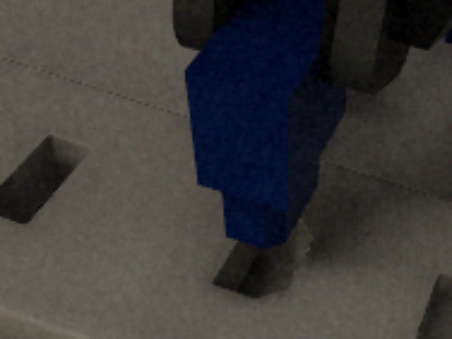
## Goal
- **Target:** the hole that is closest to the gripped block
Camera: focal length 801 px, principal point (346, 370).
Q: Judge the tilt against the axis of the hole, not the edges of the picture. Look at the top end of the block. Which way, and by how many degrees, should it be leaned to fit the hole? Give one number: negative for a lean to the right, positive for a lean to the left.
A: -4°

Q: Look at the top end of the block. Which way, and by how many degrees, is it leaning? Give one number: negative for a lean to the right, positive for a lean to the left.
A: +4°

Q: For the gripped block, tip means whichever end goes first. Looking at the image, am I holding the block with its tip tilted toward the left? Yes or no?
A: No

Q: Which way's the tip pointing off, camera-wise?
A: Away from the camera.

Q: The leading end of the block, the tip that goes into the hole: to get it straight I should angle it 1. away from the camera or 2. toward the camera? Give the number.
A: 2

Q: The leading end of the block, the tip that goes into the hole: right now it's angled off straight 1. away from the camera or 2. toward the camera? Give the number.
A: 1
